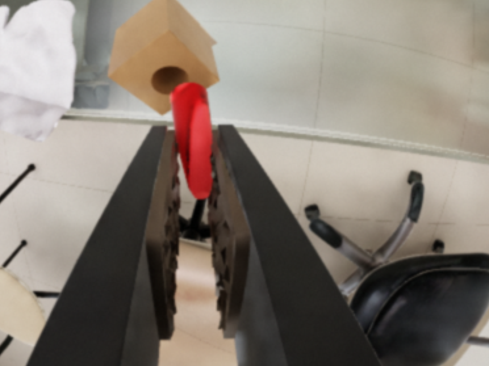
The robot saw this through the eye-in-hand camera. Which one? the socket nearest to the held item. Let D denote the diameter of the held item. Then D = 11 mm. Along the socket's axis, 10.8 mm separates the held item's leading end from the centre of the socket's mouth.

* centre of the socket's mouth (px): x=170, y=81
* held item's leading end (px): x=189, y=96
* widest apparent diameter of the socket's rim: 39 px
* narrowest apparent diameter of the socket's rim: 29 px
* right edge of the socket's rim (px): x=189, y=79
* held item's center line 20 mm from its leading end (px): x=196, y=152
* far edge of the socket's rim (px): x=171, y=94
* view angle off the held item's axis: 43 degrees
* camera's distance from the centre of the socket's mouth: 9.6 cm
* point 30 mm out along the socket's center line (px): x=174, y=158
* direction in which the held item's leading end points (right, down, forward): [-0.09, -0.82, 0.57]
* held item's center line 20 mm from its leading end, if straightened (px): x=195, y=153
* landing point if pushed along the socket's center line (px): x=186, y=73
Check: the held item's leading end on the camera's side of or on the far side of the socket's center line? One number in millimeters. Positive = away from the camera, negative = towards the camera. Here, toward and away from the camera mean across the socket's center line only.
-3
